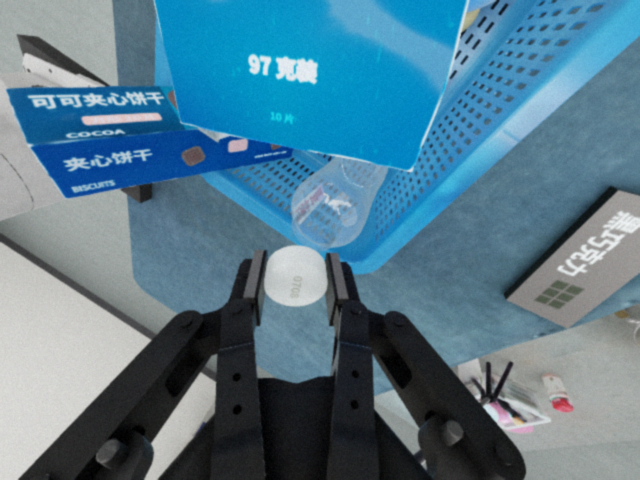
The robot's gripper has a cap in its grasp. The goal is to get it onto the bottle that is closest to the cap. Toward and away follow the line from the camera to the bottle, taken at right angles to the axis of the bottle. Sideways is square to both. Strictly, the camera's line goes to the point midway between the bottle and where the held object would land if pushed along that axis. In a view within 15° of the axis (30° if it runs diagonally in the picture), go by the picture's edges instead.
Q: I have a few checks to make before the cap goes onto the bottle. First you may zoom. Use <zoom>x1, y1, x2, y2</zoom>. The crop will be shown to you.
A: <zoom>210, 180, 340, 310</zoom>
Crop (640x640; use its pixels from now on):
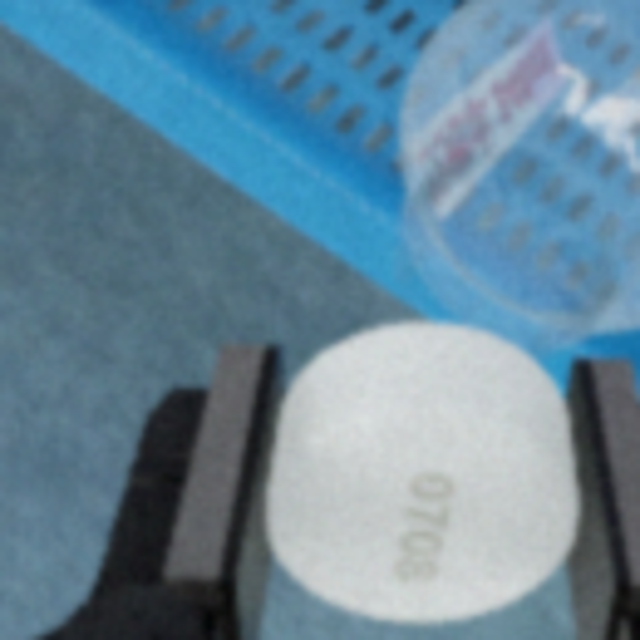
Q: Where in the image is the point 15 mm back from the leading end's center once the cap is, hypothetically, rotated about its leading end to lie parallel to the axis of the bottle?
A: (370, 509)
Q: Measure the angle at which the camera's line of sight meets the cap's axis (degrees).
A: 44°
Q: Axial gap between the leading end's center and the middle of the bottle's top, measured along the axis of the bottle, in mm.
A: 20.4 mm
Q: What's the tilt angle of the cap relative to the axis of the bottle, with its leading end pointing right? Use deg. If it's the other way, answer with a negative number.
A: -22
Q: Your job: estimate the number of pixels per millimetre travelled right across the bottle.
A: 7.5
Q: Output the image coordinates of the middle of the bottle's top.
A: (492, 276)
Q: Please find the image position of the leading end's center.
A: (425, 429)
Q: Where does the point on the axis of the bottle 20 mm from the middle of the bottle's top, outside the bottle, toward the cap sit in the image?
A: (429, 361)
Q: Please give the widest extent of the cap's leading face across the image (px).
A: 288 px
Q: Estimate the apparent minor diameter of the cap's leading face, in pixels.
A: 209 px
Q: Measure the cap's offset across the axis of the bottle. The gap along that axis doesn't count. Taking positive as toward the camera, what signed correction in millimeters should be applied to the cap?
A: +9.7 mm
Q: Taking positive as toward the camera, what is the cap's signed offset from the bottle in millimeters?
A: -9.7 mm
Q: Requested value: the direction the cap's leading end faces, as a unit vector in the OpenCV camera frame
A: [-0.07, -0.60, 0.80]
